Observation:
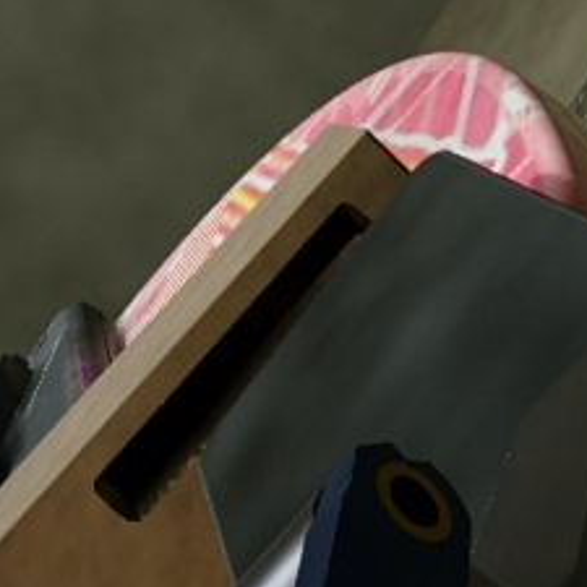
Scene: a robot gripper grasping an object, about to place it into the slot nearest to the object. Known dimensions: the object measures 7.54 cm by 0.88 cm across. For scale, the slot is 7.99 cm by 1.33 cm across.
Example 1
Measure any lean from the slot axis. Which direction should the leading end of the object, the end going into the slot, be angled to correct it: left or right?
left
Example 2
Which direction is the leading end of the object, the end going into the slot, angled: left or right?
right
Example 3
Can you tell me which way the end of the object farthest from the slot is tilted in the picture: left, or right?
Left
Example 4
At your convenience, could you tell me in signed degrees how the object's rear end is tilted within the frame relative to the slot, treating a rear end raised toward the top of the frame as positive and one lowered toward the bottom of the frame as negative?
-4°
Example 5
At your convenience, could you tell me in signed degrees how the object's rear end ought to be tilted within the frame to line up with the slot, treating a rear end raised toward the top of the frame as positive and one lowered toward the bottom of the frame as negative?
+4°
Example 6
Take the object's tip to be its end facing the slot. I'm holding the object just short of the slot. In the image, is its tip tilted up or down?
Up
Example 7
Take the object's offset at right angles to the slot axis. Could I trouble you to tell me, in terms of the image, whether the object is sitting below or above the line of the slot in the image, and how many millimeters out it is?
Above, 15.3 mm
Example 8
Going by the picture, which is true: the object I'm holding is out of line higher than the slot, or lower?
higher
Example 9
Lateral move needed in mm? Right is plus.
-11.2 mm
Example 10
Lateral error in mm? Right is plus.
11.2 mm
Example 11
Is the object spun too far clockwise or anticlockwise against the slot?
anticlockwise
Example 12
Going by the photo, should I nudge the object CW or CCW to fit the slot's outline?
Nudge it 5° CW.
